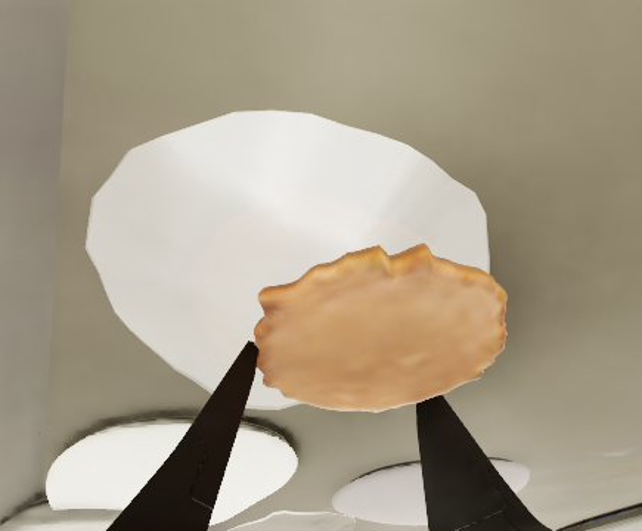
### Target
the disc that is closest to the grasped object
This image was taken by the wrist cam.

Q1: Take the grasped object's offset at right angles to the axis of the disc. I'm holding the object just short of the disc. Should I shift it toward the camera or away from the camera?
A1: I should shift it toward the camera.
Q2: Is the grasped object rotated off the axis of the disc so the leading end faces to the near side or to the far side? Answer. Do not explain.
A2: Near side
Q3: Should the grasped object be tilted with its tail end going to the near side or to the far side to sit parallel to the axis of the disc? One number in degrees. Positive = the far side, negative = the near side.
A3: -5
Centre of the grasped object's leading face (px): (380,341)
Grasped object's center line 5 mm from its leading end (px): (382,352)
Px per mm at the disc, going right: 2.8
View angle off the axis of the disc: 46°
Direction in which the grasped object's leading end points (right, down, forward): [-0.09, -0.66, 0.74]
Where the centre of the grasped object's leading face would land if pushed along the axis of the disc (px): (377,327)
